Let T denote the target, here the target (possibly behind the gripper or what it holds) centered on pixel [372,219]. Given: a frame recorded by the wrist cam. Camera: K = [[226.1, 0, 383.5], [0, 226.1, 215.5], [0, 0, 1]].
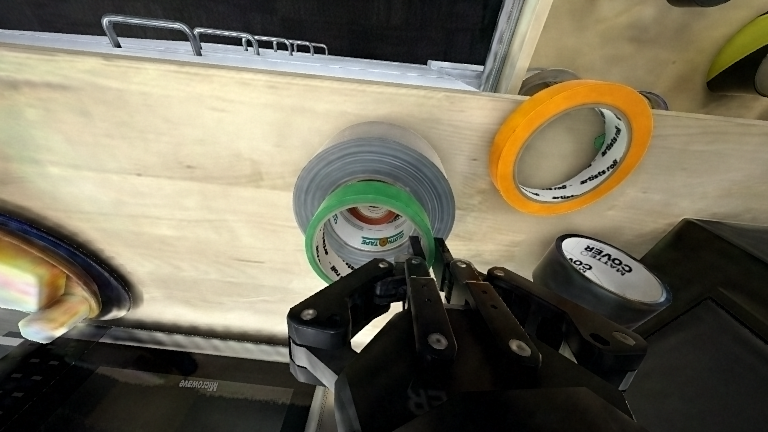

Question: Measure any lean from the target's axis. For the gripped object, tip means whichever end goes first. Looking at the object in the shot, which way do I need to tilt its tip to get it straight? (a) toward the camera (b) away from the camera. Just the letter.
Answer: a
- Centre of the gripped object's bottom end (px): [372, 234]
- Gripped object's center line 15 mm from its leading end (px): [370, 245]
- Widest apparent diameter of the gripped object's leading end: 116 px
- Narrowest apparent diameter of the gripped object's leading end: 94 px
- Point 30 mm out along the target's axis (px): [368, 243]
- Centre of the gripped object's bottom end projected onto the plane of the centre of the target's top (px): [374, 219]
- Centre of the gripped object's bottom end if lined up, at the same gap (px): [369, 234]
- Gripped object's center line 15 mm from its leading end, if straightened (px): [369, 247]
